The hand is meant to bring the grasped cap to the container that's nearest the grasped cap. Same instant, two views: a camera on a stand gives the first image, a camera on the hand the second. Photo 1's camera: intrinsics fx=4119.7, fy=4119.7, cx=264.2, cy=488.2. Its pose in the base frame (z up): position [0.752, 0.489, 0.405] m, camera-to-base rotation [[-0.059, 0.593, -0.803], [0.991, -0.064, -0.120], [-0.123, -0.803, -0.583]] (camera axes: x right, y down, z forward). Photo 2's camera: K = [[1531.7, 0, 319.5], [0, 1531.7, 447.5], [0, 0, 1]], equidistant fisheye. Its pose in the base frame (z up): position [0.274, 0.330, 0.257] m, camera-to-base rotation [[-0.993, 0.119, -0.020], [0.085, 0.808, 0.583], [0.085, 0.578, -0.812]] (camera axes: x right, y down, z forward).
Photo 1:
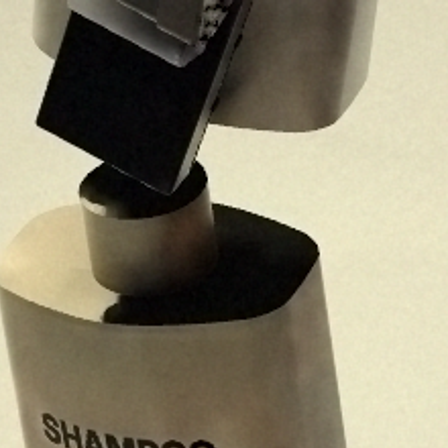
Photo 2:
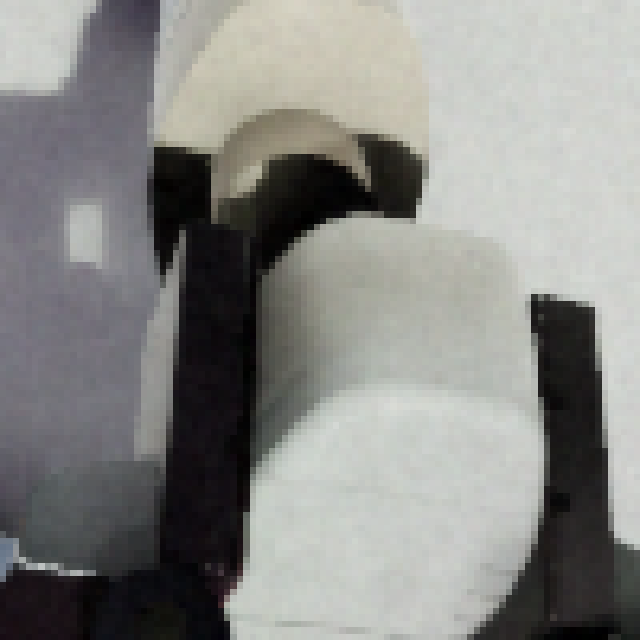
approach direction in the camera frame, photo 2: [-0.09, -0.58, 0.81]
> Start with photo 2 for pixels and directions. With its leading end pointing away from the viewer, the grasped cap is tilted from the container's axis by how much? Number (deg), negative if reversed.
-12
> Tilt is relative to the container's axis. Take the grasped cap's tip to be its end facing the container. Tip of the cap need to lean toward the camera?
No
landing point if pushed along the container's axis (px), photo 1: (216, 161)
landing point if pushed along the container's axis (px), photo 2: (345, 302)
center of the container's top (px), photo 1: (142, 184)
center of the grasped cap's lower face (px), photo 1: (199, 51)
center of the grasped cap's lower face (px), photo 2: (362, 388)
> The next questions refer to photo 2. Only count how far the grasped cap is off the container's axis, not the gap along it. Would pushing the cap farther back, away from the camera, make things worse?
Yes
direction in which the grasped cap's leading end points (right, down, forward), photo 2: [-0.02, -0.75, 0.66]
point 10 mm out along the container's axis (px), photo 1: (132, 122)
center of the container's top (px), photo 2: (296, 228)
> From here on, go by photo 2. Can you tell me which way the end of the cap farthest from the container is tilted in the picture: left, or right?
Left
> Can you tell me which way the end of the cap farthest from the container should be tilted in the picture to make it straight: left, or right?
Right
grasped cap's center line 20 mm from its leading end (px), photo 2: (370, 542)
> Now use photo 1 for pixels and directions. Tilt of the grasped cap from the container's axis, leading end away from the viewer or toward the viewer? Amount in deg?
away, 7 degrees
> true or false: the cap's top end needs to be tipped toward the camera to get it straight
false
